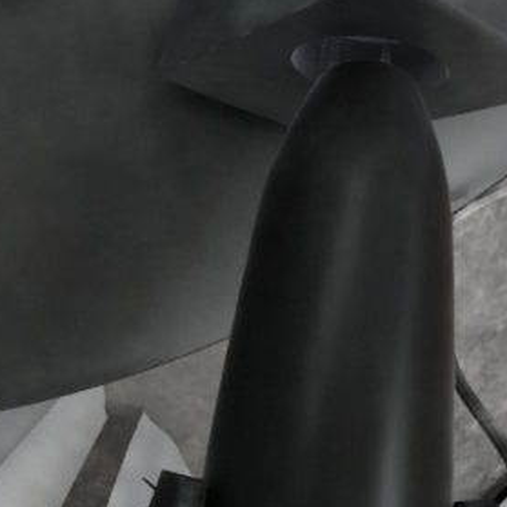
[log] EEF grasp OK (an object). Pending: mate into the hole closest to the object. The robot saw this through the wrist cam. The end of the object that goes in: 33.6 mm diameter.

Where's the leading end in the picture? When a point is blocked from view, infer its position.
(367, 89)
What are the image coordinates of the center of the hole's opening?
(369, 70)
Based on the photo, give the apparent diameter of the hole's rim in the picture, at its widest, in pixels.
158
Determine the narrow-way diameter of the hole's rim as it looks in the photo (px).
58
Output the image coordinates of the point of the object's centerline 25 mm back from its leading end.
(358, 176)
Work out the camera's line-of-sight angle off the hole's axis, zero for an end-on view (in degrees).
68.7
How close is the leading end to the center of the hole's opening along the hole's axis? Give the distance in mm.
5.1 mm
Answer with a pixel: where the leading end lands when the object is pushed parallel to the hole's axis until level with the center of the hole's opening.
(369, 70)
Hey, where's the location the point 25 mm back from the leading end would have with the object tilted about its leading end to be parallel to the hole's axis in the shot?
(356, 189)
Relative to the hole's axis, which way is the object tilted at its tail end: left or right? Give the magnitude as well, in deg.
0.5° right
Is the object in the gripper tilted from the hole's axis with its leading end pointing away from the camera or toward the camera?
Away
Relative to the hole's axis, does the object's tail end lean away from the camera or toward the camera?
Toward
